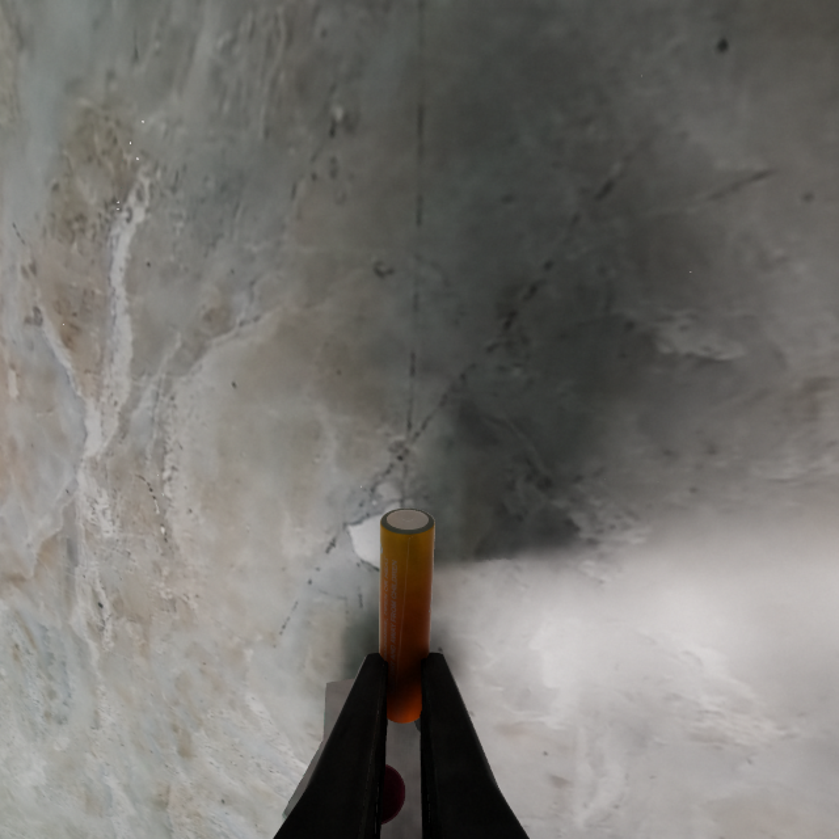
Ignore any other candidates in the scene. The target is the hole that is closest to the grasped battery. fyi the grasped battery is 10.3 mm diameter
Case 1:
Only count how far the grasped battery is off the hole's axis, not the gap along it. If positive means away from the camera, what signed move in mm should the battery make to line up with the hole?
-3.3 mm
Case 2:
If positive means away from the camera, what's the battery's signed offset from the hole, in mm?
+3.3 mm
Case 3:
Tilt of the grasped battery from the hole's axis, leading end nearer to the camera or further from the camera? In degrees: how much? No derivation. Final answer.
1 degree nearer
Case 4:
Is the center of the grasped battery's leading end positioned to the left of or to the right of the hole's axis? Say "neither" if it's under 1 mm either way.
Right
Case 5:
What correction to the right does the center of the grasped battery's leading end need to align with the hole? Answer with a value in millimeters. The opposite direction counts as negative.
-5.3
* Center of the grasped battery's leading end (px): [402, 707]
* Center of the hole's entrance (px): [376, 792]
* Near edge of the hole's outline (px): [374, 823]
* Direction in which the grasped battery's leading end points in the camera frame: [-0.03, 0.96, 0.27]
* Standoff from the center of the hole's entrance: 19.7 mm
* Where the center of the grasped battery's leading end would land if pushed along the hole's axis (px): [400, 776]
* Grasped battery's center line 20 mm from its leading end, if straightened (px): [405, 628]
